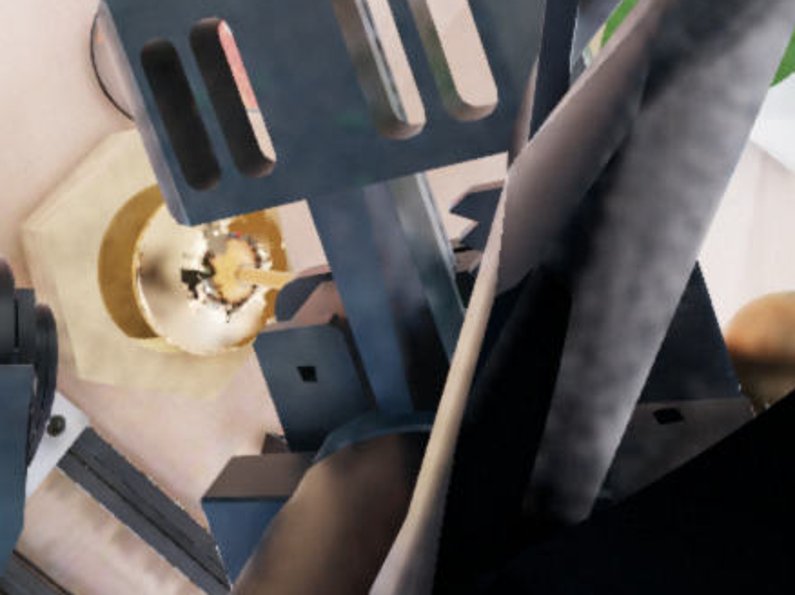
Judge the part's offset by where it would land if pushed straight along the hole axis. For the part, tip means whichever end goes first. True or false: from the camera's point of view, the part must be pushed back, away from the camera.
False
